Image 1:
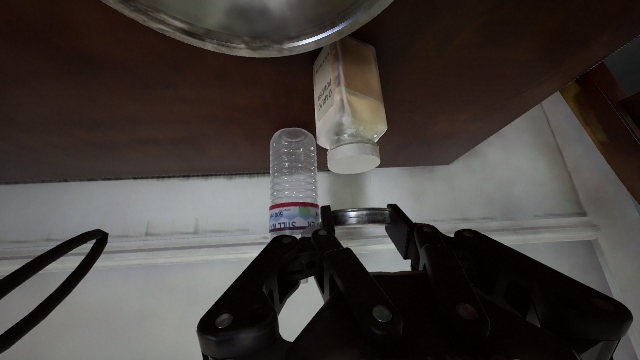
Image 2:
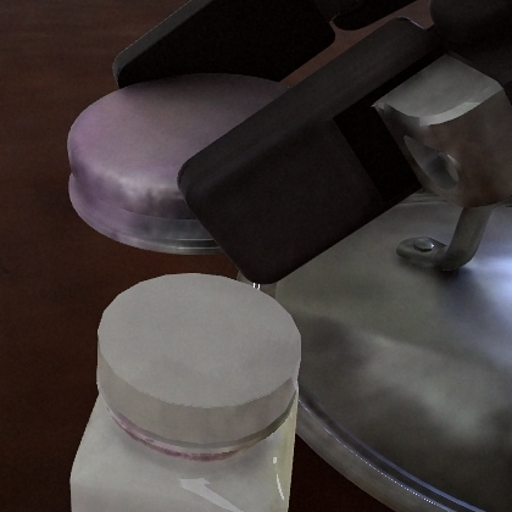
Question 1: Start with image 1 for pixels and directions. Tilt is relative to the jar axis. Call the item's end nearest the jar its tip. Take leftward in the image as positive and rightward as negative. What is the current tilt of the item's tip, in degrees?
-2.6°

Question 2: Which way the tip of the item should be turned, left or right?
It should be turned to the left.

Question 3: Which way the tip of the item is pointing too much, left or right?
It points too much to the right.

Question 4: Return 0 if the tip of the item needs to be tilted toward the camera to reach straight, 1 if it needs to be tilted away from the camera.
1

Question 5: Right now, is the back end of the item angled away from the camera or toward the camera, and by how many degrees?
Away from the camera, 4.9 degrees

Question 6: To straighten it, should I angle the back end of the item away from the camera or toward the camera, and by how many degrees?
Toward the camera, 4.9 degrees

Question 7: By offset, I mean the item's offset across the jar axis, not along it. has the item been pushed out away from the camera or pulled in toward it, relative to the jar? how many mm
pushed out away from the camera, 2 mm
